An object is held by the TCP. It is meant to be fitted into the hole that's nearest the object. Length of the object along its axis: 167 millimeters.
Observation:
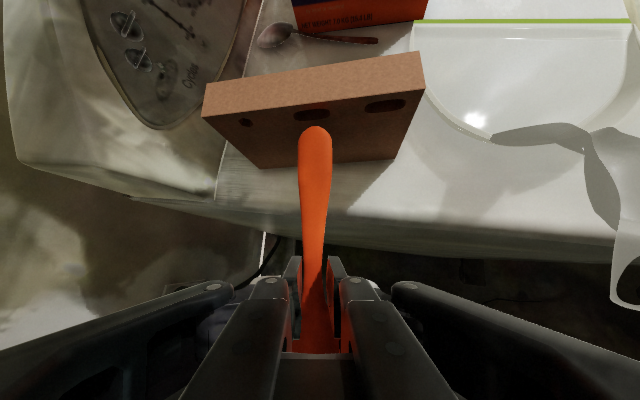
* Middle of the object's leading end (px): [314, 128]
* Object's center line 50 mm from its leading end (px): [314, 202]
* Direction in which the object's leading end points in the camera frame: [-0.01, -0.99, 0.16]

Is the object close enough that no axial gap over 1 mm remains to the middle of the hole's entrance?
No
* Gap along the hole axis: 13.7 mm
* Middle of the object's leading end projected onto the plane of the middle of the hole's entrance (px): [314, 110]

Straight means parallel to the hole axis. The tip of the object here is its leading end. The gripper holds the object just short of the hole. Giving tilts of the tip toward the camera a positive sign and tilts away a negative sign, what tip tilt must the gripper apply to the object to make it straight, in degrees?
-7°

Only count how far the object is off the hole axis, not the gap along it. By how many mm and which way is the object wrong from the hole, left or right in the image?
2.3 mm right

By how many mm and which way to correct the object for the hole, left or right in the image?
2.3 mm left

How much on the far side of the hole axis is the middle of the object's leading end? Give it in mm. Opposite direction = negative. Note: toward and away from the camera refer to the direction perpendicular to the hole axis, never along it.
-4.3

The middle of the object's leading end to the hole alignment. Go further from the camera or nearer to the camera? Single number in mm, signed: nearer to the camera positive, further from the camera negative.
-4.3
